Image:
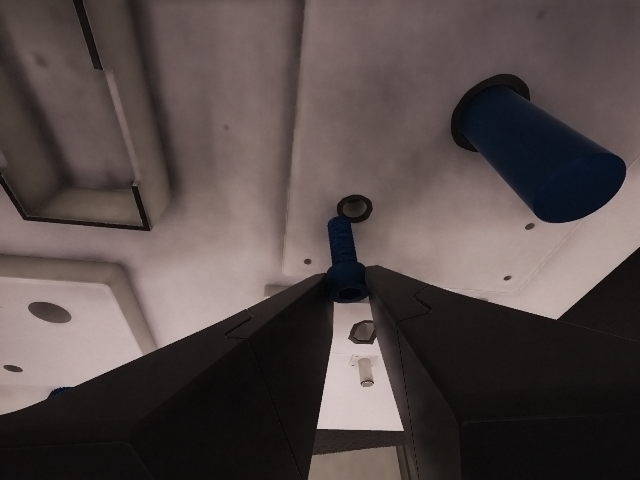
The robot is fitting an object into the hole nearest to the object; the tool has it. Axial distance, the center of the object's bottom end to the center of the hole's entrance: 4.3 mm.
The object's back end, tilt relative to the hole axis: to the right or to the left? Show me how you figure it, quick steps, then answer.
Leading end at (338, 224)
20 mm back along its center line: (346, 271)
If it were straight, that would be at (343, 264)
The difference has a component of 1.7 px to the right
At about 3.21 px/mm, that's 1.7 / 3.21 = 0.5 mm
Its back end leans asin(0.5 / 20) = 1° that way, so its leading end points to the left
Answer: right
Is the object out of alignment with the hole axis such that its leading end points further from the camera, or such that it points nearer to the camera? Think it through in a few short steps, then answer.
If it were straight, the object would be seen about 39° from end-on
It's seen about 50° from end-on
Its back end leans 50 - 39 = 11° further from the camera, so its leading end points nearer to the camera
Answer: nearer
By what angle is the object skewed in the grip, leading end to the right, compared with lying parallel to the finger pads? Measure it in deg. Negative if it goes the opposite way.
-3
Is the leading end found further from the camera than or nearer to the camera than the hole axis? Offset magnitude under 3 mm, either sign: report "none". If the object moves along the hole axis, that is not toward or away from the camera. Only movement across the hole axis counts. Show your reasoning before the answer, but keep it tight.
Leading end at (338, 224), hole at (354, 209)
Gap along the axis ≈ 4.3 mm
Pushed straight in, it lands at (338, 216)
Its miss has a component of 4.9 px further from the camera
Scale that way ≈ 2.19 px/mm
Offset = 4.9 / 2.19 = 2.2 mm
Answer: none
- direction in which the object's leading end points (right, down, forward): [-0.08, -0.79, 0.61]
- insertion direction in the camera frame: [-0.02, -0.67, 0.74]
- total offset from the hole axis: 6.7 mm
